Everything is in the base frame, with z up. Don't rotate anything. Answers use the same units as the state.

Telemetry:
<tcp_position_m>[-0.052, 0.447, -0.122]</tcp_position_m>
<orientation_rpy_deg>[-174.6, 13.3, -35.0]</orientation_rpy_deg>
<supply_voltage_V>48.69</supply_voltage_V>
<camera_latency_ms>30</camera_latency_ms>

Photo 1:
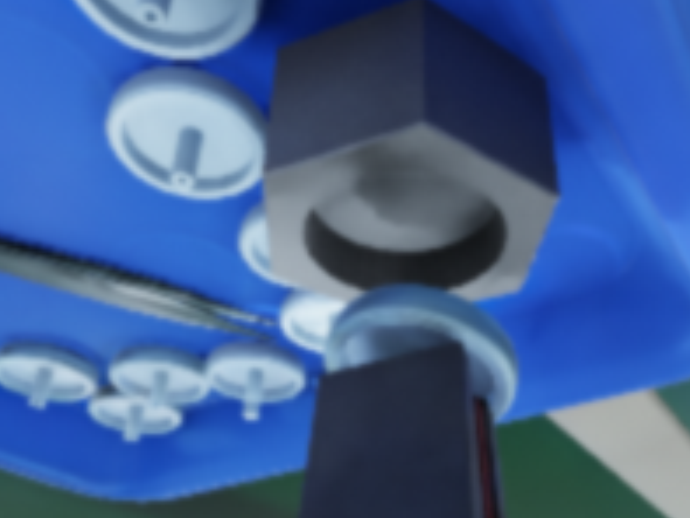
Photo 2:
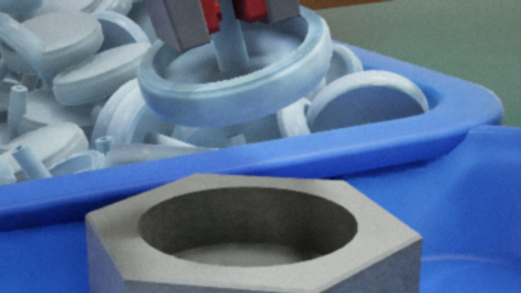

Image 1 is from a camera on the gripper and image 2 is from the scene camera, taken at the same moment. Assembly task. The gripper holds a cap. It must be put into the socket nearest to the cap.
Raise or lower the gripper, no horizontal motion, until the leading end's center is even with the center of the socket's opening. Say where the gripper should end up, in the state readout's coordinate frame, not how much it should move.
[-0.052, 0.447, -0.146]

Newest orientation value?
[-174.6, 13.3, -35.0]

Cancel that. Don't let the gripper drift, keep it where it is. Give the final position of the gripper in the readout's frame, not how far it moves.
[-0.052, 0.447, -0.122]
